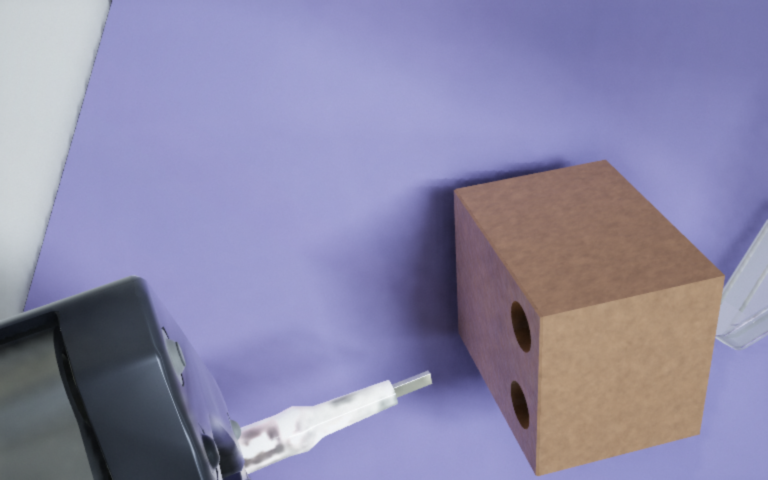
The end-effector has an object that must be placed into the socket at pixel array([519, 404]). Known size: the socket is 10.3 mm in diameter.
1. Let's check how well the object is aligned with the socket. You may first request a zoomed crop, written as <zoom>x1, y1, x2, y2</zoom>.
<zoom>250, 170, 560, 480</zoom>
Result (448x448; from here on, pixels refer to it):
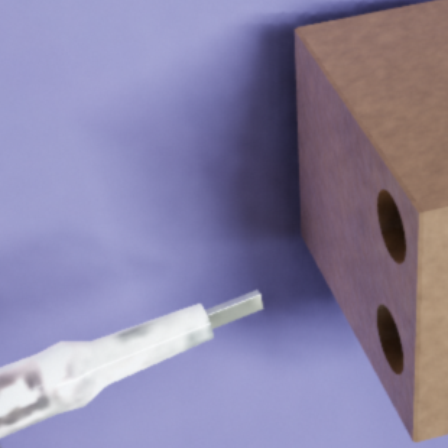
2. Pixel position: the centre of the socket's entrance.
[389, 339]
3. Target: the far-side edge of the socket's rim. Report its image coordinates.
[380, 340]
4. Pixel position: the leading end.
[260, 299]
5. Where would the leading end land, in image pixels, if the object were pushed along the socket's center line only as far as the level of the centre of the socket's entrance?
[372, 272]
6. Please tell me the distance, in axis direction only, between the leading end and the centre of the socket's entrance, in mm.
17.0 mm
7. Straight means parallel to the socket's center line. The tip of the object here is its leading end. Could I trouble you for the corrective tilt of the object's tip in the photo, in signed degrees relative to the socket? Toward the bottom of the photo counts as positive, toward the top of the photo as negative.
+8.2°
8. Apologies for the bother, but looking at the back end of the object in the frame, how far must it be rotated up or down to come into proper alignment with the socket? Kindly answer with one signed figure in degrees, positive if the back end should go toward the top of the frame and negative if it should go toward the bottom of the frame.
+8.2°
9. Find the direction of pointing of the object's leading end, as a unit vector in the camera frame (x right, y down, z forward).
[0.92, -0.33, 0.19]
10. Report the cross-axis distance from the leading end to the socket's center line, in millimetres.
9.7 mm
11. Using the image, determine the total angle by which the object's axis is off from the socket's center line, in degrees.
8.3 deg
